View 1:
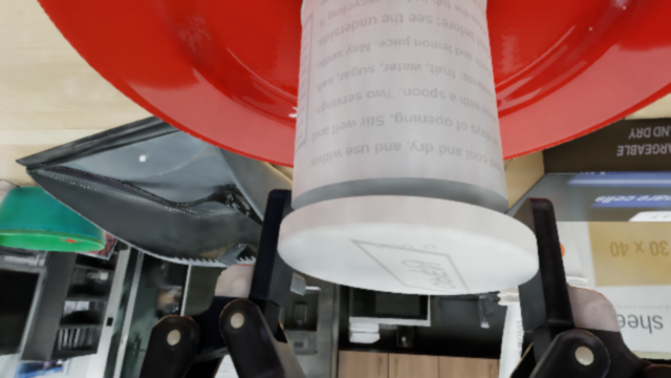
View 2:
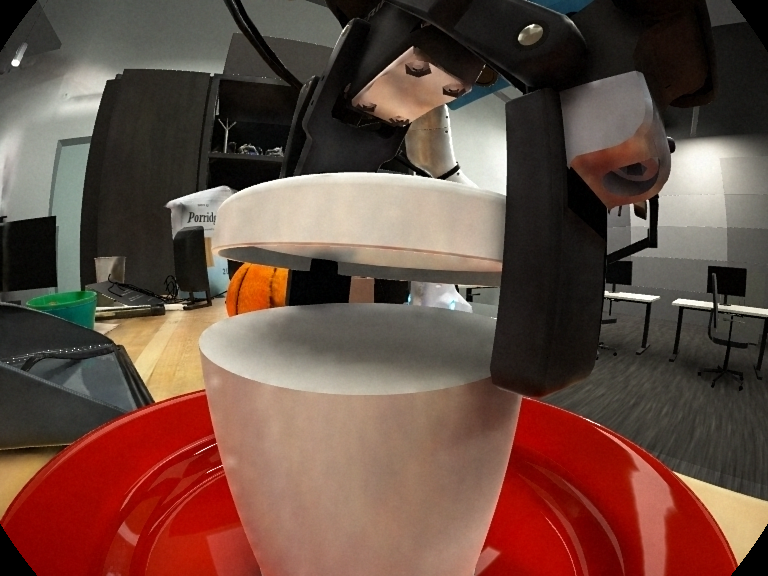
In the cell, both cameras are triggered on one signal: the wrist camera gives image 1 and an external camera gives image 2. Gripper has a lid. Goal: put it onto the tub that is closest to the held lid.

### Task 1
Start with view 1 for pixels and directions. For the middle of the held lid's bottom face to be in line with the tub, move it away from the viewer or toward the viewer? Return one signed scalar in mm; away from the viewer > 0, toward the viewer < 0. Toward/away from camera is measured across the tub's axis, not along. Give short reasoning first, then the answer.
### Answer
View 1: leading end at [400, 243], tub at [395, 213]
View 2: leading end at [390, 273], tub at [363, 325]
Let g be the gap along the axis, d the offset away from view 1's camera, and s the offset to the right in view 1
s ≈ 1.7 mm
In view 1 it looks 10.1 mm out along the axis: 0.97 g + 0.25 d = 10.1
In view 2 it looks 6.0 mm across the axis (right is positive): -0.86 d + 0.52 s = 6.0
Solving: g = 11.9 mm, d = -5.9 mm
Answer: 5.9
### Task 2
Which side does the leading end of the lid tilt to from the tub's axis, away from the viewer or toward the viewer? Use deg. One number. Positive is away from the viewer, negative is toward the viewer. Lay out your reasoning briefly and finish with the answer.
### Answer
If it were straight, the lid would be seen about 80° from end-on
It's seen about 73° from end-on
Its rear end leans 80 - 73 = 7° toward the viewer, so its leading end points away from the viewer
Answer: 7
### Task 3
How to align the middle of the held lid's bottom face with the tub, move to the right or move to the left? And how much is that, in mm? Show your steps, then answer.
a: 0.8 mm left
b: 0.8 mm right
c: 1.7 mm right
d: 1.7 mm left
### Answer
Leading end at [400, 243], tub at [395, 213]
Gap along the axis ≈ 12.0 mm
Pushed straight on, it lands at [399, 208]
Its miss has a component of 4.9 px to the right
Scale that way ≈ 2.92 px/mm
Offset = 4.9 / 2.92 = 1.7 mm
Answer: d
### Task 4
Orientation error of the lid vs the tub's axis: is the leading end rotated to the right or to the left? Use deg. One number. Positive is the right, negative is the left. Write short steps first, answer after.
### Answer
Leading end at [400, 243]
10 mm back along its center line: [399, 274]
If it were straight, that would be at [401, 274]
The difference has a component of 1.8 px to the left
At about 3.17 px/mm, that's 1.8 / 3.17 = 0.6 mm
Its rear end leans asin(0.6 / 10) = 3° that way, so its leading end points to the right
Answer: 3
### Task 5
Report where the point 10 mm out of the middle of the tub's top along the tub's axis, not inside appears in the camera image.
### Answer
[395, 241]
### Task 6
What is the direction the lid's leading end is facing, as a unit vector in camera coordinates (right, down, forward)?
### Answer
[0.11, -0.90, 0.41]
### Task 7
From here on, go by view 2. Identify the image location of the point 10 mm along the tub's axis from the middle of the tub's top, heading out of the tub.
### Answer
[364, 282]
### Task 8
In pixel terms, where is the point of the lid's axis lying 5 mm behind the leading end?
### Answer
[392, 252]
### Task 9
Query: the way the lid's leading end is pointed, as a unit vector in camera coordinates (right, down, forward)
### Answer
[-0.09, 1.00, -0.02]
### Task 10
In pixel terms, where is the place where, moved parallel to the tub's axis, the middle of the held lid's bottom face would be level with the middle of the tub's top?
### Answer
[389, 324]
